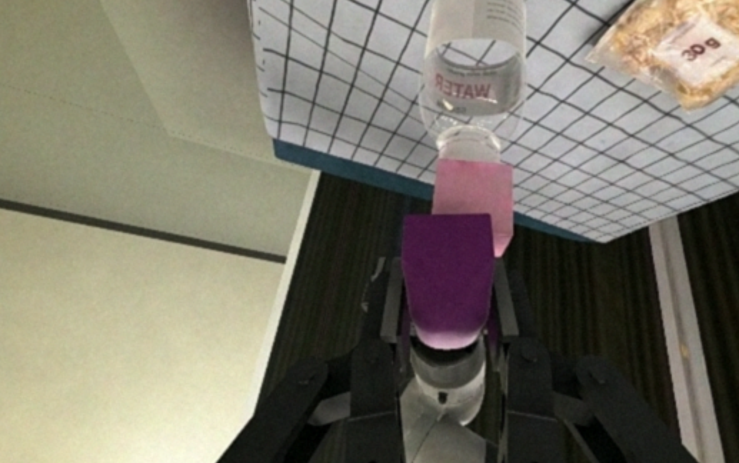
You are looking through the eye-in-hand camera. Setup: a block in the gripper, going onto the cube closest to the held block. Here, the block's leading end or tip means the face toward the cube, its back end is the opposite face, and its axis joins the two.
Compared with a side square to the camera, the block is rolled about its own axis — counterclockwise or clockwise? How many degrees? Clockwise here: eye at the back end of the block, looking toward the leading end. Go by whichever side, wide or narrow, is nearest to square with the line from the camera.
Clockwise, 0.8 degrees

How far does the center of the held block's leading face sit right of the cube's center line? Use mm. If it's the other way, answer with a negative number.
-8.6

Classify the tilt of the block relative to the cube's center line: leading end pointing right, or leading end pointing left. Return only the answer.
Left

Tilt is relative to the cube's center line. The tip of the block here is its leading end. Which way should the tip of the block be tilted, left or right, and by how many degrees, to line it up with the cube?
Right, 6.6 degrees

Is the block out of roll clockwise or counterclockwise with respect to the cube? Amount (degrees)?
Counterclockwise, 1.4 degrees

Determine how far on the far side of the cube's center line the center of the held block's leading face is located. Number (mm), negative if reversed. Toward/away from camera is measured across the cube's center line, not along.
-7.8

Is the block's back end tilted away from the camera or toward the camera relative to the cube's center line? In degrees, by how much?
Toward, 4.3 degrees

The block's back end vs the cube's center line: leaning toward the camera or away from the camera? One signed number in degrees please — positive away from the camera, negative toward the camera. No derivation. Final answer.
-4.3

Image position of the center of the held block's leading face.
[447, 248]

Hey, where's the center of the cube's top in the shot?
[467, 247]

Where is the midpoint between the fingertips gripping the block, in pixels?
[447, 283]

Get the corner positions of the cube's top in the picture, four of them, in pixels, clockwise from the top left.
[429, 228], [513, 237], [499, 262], [430, 255]

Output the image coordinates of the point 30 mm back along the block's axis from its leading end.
[449, 320]

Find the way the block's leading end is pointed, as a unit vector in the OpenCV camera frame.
[0.00, -0.88, 0.48]

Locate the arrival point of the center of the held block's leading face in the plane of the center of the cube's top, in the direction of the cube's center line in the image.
[448, 239]

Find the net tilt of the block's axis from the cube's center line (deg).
7.9 degrees

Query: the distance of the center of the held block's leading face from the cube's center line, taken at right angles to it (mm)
11.6 mm
